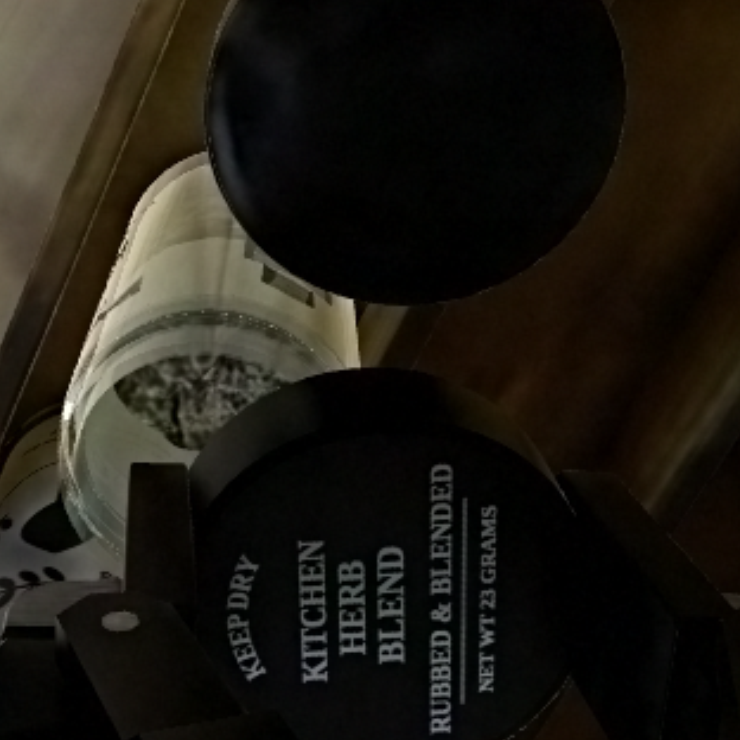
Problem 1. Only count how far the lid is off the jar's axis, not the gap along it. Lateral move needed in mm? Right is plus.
-21.2 mm
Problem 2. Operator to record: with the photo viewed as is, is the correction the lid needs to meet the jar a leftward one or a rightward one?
Leftward
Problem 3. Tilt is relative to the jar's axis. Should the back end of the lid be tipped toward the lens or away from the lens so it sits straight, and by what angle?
Away from the lens, 1.8°
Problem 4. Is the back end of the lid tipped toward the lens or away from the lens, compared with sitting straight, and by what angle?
Toward the lens, 1.8°
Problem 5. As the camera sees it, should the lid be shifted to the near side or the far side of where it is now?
the far side
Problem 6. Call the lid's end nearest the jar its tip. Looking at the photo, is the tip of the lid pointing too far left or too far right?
It's pointing too far left.
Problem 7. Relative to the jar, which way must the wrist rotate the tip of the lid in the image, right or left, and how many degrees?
Right, 6.7 degrees
